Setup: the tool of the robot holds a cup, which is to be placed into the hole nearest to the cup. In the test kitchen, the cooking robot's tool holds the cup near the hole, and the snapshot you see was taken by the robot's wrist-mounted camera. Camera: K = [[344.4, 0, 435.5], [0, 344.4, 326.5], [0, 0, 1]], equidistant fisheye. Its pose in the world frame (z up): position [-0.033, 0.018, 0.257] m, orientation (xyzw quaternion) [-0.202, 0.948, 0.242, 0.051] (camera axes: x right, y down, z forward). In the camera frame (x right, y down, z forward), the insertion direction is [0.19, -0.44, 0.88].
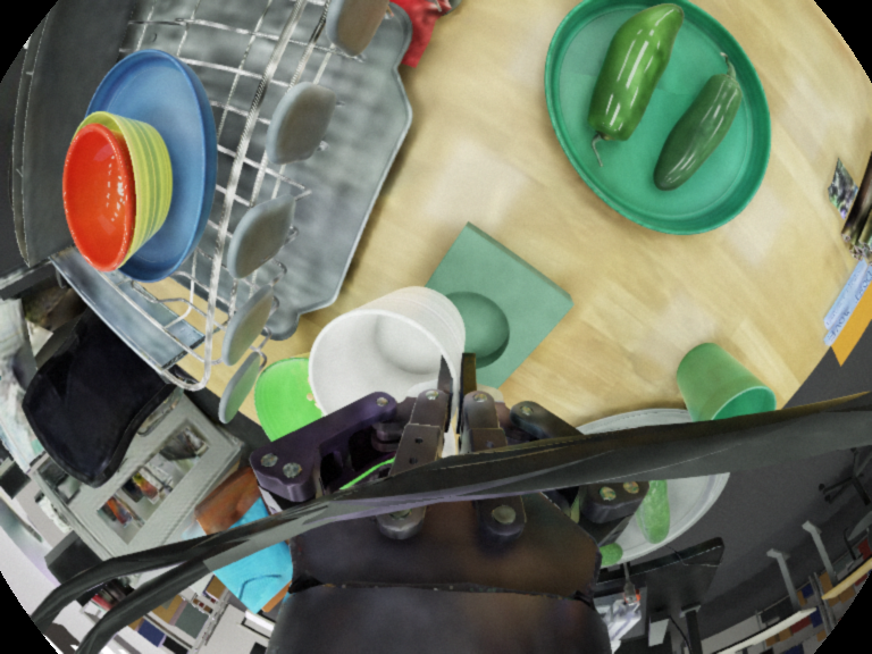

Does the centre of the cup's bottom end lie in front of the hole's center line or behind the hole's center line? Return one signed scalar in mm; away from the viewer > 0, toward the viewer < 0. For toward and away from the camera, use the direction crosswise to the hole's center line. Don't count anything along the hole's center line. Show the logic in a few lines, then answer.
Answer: Leading end at (417, 332), hole at (465, 332)
Gap along the axis ≈ 35.9 mm
Pushed straight in, it lands at (429, 311)
Its miss has a component of 6.2 px toward the viewer
Scale that way ≈ 1.16 px/mm
Offset = 6.2 / 1.16 = 5.3 mm
Answer: -5.3
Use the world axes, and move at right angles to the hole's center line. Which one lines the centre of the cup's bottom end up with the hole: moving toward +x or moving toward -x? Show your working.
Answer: Move to the right ≈ 32.1 mm, along [-1.00, -0.06, 0.00]
Move away from the viewer ≈ 5.4 mm, along [-0.06, 1.00, 0.00]
x: 32.1 × -1.0 + 5.4 × -0.06 = -32.4 mm
Answer: -x
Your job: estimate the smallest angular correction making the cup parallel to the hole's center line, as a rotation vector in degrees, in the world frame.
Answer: [-10, -2, 0]
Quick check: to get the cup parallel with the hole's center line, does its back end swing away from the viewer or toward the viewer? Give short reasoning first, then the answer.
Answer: If it were straight, the cup would be seen about 31° from end-on
It's seen about 22° from end-on
Its back end leans 31 - 22 = 9° toward the viewer, so its leading end points away from the viewer
Answer: Away
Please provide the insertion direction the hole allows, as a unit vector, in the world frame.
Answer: [0.00, 0.00, -1.00]
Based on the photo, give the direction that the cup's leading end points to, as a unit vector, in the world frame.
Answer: [-0.03, 0.17, -0.99]
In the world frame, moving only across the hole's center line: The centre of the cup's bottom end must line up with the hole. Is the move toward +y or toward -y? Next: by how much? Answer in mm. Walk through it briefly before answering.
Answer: Move to the right ≈ 32.1 mm, along [-1.00, -0.06, 0.00]
Move away from the viewer ≈ 5.4 mm, along [-0.06, 1.00, 0.00]
y: 32.1 × -0.06 + 5.4 × 1.0 = 3.5 mm
Answer: +y, 3.5 mm
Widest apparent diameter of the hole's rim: 87 px
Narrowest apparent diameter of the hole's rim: 77 px
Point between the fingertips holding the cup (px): (455, 370)
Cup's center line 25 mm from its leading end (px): (409, 345)
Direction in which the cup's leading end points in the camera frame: [0.16, -0.28, 0.94]
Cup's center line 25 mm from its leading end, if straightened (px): (408, 351)
